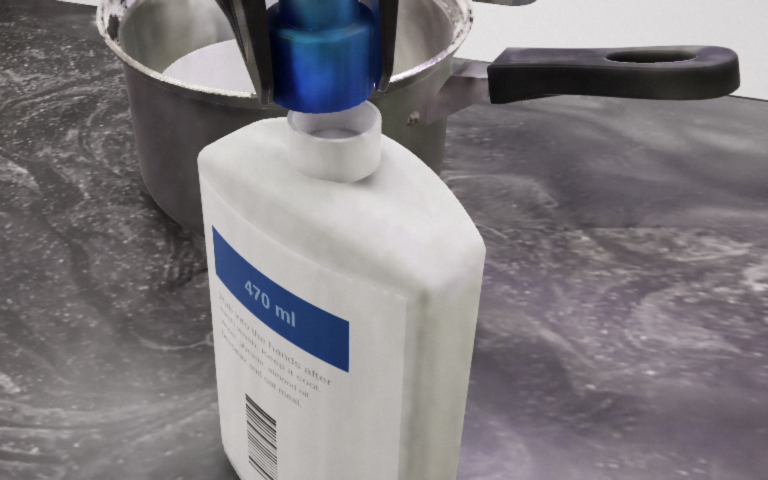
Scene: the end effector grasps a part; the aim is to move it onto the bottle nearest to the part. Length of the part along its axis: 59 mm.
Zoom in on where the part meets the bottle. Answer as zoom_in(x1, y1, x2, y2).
zoom_in(190, 0, 440, 250)
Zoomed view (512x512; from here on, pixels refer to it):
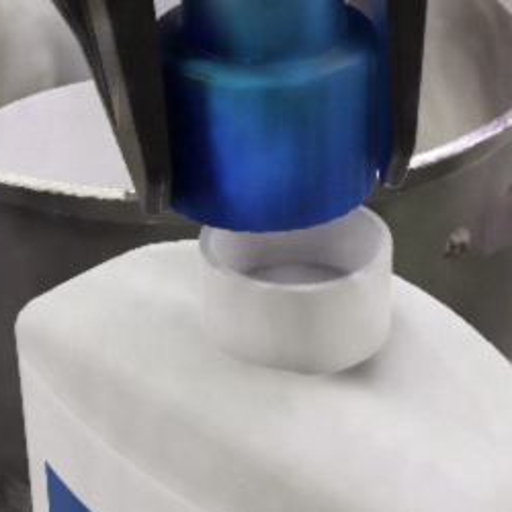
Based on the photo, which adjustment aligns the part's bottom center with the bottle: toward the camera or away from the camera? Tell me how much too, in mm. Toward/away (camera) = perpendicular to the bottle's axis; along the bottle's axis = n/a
2.9 mm toward
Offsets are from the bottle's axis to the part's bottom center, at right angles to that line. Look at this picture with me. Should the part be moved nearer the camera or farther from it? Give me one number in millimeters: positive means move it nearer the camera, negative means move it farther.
+2.9 mm
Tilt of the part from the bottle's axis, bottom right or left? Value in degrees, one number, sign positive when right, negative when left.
+0.3
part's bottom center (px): (265, 179)
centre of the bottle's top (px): (295, 238)
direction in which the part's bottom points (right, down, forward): [-0.02, 0.80, 0.60]
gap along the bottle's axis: 7.4 mm
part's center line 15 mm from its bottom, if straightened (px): (263, 78)
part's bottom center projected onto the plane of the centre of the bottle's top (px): (266, 227)
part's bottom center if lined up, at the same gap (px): (295, 190)
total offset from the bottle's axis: 5.0 mm
